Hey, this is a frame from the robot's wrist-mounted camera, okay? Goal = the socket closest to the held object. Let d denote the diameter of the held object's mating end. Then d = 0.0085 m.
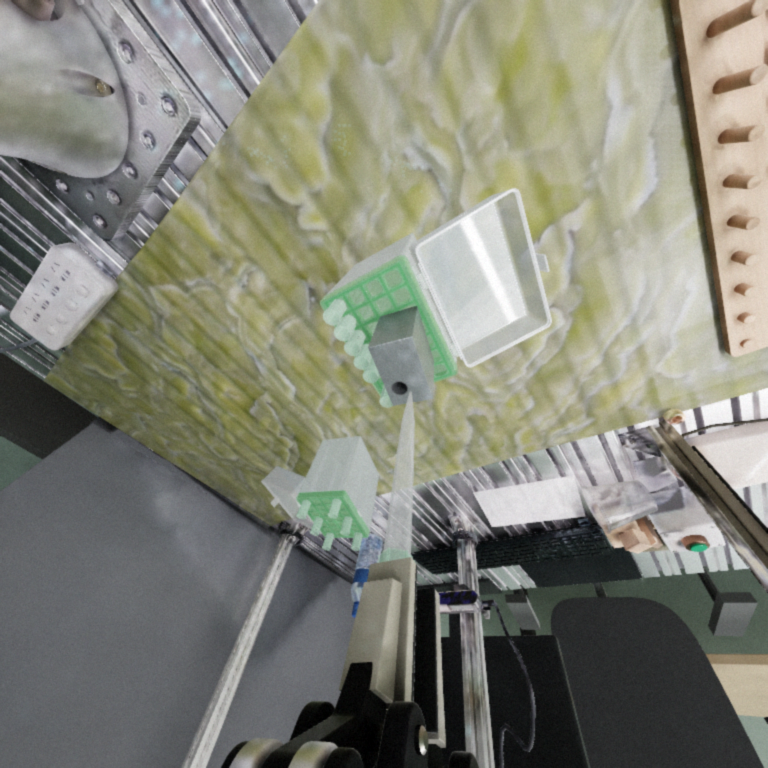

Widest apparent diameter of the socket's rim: 16 px
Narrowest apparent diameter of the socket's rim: 12 px
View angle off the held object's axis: 32°

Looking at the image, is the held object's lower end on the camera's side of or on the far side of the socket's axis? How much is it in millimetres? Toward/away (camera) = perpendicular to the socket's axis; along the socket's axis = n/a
Camera's side, 5.3 mm

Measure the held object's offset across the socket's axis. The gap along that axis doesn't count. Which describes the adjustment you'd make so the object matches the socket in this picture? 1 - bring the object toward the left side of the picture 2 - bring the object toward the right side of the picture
1

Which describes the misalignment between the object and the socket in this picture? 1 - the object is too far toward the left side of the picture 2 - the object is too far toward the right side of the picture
2
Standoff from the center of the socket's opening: 9.9 mm
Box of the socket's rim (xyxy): [391, 382, 407, 394]
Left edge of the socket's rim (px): (391, 387)
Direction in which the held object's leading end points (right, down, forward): [0.12, -0.50, 0.86]
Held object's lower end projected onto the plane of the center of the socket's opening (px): (411, 384)

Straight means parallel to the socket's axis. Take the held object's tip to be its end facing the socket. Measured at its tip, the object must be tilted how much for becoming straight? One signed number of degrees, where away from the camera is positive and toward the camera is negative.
-6°

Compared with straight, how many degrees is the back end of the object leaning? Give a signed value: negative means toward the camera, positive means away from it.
-6°
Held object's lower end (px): (410, 392)
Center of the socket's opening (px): (399, 388)
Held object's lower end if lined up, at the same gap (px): (398, 396)
